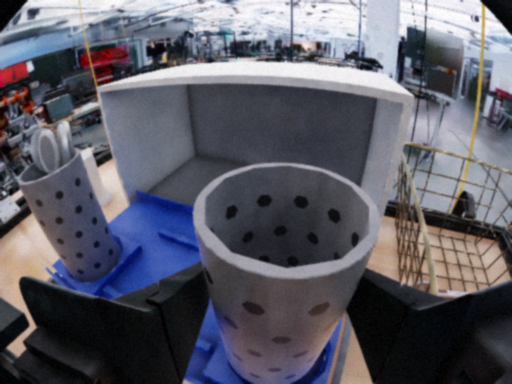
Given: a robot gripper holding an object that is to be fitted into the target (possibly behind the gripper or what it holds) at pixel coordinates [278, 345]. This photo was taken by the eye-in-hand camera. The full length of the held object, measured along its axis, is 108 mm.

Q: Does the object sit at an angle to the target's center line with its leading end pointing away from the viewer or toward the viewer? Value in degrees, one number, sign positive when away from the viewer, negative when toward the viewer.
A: -2

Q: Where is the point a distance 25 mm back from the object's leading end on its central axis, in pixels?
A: [274, 327]

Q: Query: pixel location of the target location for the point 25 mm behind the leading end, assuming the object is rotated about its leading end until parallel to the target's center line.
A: [274, 328]
